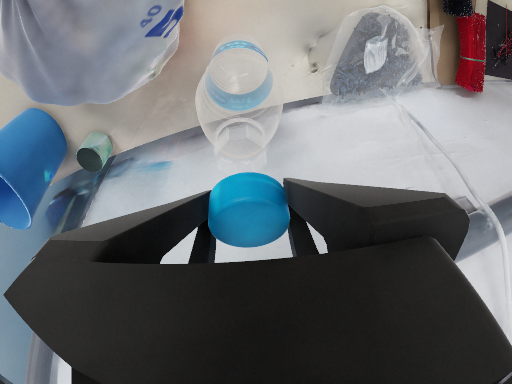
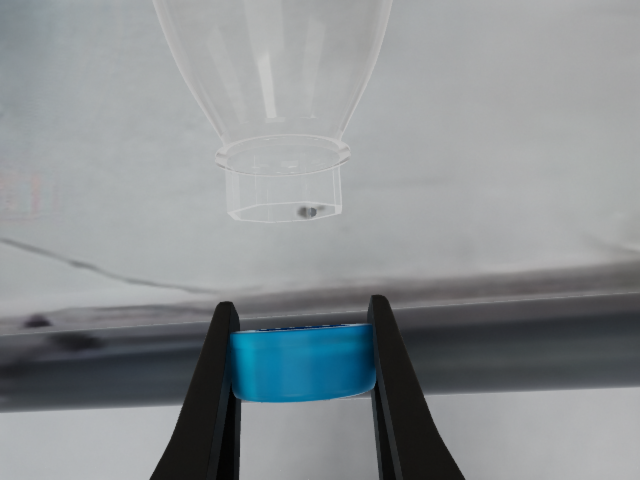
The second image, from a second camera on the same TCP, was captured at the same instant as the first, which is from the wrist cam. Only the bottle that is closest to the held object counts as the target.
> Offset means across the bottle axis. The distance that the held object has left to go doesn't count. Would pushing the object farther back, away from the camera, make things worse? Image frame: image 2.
Yes

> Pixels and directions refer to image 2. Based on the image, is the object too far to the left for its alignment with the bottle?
No

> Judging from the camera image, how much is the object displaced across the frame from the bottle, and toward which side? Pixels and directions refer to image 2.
2.0 mm toward the right
